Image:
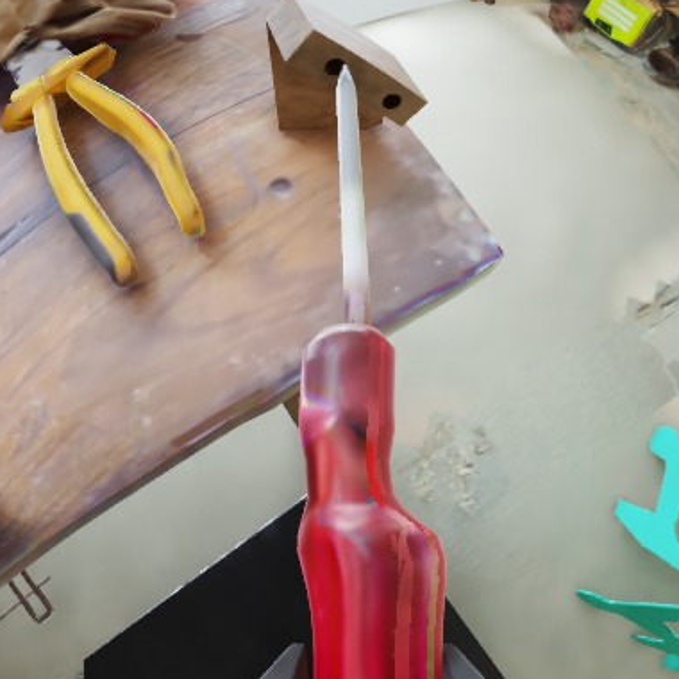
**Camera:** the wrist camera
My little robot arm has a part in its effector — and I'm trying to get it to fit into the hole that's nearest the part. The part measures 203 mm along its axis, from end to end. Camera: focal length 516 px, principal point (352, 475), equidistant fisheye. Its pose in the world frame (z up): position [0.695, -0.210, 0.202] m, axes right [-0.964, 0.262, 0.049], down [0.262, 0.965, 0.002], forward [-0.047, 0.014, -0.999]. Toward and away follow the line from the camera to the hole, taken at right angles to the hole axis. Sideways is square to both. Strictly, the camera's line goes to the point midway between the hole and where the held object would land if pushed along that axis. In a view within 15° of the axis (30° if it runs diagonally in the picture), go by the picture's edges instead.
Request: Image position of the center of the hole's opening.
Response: (335, 67)

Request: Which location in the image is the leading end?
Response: (344, 67)

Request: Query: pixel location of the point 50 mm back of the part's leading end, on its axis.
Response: (347, 178)

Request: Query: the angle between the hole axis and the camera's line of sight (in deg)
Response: 32°

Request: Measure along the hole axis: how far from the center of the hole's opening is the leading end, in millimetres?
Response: 1.8 mm

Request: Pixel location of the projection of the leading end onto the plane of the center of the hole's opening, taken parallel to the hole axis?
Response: (343, 64)

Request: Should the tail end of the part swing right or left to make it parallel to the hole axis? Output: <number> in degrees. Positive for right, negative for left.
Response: +16

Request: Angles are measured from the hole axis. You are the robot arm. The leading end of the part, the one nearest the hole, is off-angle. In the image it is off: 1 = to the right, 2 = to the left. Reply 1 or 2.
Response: 1

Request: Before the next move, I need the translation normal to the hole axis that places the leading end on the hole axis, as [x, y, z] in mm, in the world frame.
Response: [2.6, 0.1, -0.5]

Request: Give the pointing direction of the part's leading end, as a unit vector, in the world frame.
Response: [-0.25, -0.96, -0.15]

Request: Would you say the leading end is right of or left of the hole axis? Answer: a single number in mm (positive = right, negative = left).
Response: +2.6

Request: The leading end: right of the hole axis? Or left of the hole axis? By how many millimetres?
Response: Right, 2.6 mm

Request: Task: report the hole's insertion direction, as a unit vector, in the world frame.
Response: [0.00, -0.96, -0.27]

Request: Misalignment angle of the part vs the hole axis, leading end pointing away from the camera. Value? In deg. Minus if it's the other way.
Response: -1

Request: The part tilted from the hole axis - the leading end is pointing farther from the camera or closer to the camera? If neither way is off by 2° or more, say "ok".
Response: ok
